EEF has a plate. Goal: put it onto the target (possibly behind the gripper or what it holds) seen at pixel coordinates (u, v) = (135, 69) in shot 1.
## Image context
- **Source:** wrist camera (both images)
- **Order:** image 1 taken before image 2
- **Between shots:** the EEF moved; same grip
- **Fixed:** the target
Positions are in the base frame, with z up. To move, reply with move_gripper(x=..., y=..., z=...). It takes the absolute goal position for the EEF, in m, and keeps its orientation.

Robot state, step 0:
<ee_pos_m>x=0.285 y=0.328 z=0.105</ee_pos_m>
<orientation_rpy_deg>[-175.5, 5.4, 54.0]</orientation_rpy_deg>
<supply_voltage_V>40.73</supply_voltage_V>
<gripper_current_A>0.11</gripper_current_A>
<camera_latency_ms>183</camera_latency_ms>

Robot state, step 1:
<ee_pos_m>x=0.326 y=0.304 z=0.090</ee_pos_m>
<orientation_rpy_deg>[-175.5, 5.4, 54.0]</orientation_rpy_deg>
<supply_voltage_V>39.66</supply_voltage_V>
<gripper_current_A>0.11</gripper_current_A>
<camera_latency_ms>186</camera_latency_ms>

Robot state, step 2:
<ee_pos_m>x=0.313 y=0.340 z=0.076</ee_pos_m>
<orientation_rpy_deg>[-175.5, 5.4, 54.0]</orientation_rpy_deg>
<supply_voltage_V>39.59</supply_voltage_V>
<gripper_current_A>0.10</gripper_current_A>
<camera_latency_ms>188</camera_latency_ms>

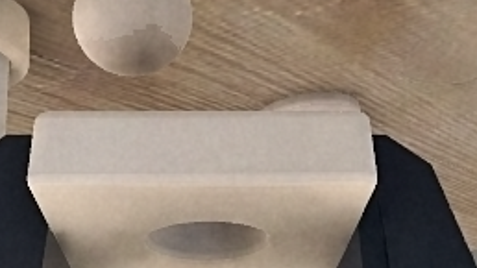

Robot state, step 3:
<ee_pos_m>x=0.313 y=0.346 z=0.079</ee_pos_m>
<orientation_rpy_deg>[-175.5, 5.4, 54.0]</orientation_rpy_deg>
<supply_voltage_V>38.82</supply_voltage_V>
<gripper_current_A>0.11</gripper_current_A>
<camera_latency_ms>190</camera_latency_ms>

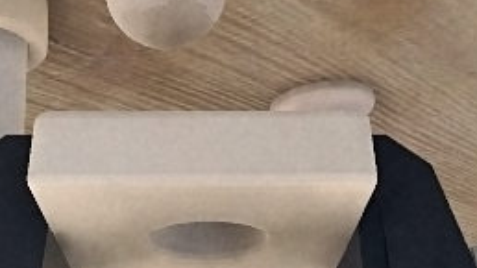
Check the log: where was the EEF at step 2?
x=0.313 y=0.340 z=0.076
